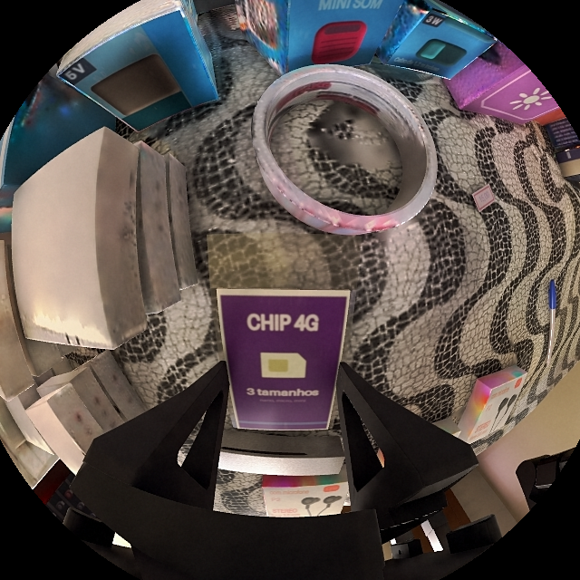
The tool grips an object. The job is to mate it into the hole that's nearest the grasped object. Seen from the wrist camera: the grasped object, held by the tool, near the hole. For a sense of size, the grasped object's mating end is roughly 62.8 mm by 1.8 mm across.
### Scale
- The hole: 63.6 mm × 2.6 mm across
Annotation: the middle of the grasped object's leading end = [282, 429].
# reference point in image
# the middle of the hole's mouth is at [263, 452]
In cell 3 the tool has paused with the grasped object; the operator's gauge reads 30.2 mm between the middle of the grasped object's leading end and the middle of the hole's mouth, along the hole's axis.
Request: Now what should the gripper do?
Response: Swing the object's back end 3° right and 8° to the far side, pivoting on its leading end. Shift the object 12.0 mm left and 3.4 mm to the far side. Then push it straight in.
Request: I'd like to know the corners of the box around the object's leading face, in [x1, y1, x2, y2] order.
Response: [235, 425, 329, 428]
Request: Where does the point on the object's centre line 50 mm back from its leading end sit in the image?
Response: [282, 369]
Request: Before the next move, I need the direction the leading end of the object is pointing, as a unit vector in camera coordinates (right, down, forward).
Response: [-0.02, 0.95, 0.31]
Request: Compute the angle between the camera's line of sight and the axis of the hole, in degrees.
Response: 38°
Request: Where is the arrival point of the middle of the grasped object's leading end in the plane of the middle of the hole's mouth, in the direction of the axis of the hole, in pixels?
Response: [280, 457]
